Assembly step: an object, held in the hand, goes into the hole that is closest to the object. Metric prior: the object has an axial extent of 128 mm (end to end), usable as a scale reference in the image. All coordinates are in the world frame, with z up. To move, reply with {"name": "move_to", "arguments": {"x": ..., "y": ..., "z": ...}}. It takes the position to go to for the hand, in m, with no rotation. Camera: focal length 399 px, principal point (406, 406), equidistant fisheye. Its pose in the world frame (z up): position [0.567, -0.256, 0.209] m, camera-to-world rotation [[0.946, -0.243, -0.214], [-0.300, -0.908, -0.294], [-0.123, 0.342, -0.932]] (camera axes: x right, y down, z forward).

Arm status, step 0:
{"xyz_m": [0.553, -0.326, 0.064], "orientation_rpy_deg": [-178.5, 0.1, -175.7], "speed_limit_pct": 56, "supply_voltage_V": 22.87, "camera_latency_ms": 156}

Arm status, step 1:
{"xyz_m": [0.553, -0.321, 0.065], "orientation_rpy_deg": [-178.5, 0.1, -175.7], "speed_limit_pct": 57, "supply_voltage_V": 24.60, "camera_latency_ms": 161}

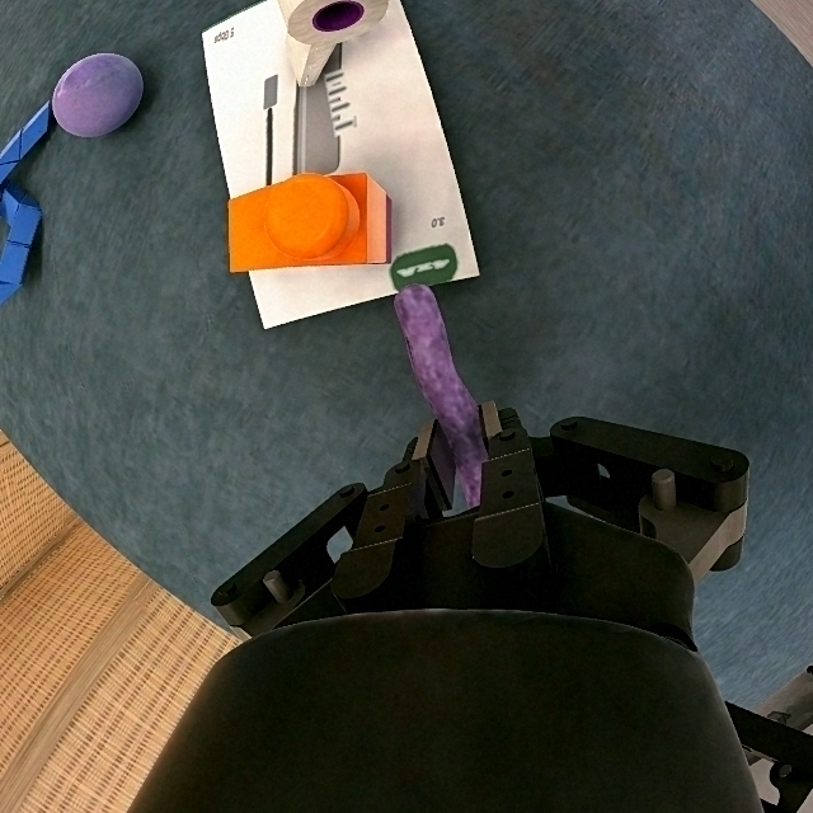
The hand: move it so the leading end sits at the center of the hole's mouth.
{"name": "move_to", "arguments": {"x": 0.561, "y": -0.206, "z": 0.069}}
